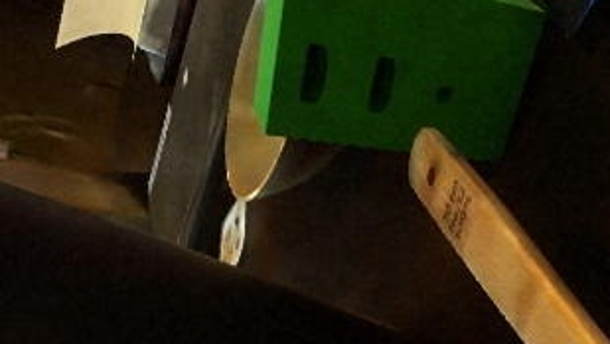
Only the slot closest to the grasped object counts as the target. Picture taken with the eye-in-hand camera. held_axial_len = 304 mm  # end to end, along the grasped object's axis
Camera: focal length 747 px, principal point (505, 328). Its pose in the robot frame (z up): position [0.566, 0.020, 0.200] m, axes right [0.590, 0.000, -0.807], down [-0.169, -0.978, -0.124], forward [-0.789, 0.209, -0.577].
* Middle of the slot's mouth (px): (382, 85)
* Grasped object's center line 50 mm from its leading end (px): (474, 223)
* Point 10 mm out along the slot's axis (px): (389, 94)
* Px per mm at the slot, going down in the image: 2.3
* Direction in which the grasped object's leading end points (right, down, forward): [-0.41, -0.59, 0.70]
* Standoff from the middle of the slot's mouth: 70.2 mm
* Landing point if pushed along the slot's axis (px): (365, 76)
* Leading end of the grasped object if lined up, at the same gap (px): (439, 161)
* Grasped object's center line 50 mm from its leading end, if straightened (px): (473, 226)
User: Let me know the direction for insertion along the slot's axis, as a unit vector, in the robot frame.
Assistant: [-0.68, 0.74, 0.00]
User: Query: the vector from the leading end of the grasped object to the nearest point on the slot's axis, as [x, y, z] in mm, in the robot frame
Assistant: [-0.9, -0.8, -8.3]
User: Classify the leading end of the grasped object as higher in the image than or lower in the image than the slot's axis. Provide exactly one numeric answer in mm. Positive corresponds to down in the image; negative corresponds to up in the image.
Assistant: -5.0
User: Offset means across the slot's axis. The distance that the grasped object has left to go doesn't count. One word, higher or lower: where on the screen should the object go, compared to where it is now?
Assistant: lower
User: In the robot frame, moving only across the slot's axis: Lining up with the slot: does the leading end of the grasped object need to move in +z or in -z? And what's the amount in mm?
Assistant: -z, 8.3 mm
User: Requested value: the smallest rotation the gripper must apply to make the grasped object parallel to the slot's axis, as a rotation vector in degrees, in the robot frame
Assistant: [0, 0, -1]
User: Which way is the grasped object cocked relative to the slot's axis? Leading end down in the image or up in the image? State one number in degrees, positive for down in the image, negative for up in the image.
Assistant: +1
